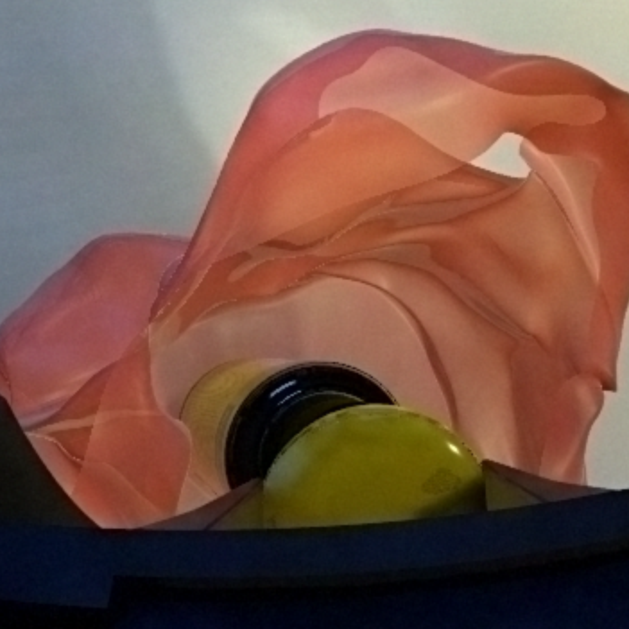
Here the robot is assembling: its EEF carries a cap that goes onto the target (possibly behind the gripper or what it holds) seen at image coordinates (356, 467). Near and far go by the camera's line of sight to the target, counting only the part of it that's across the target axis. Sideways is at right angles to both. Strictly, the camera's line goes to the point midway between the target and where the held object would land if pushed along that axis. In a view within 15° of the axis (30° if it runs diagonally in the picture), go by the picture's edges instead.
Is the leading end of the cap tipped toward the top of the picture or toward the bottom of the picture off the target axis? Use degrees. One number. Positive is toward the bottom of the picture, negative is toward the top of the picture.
-10.0
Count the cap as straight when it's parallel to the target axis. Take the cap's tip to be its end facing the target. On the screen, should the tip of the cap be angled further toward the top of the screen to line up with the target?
No
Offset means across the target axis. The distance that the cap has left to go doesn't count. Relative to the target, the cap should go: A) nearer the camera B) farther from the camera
B
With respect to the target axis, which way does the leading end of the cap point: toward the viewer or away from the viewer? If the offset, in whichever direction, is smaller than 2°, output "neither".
Away
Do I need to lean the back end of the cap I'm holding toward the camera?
No.
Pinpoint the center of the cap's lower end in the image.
(374, 506)
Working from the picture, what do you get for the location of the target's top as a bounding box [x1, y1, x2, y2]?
[289, 401, 420, 533]
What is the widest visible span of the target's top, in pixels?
135
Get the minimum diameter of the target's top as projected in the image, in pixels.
126
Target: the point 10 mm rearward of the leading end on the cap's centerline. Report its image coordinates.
(375, 518)
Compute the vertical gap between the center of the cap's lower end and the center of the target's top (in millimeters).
37.7
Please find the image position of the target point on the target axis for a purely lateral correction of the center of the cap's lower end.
(427, 490)
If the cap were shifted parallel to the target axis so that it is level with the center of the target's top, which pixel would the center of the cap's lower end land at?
(312, 479)
